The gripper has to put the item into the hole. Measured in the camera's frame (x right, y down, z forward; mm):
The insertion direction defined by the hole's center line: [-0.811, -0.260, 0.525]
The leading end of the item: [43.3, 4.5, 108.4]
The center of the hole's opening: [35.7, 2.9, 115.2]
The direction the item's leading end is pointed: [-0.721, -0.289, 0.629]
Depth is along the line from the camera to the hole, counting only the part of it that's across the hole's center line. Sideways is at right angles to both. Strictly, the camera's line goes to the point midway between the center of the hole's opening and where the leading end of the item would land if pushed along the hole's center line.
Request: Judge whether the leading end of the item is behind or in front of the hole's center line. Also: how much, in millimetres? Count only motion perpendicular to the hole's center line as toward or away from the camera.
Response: in front, 2 mm

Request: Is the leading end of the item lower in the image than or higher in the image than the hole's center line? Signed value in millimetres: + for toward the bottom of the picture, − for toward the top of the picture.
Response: -1

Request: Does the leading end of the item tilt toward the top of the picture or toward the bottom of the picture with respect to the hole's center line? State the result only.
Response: up

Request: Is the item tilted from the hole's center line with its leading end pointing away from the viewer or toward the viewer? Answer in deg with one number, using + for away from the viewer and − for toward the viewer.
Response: +8
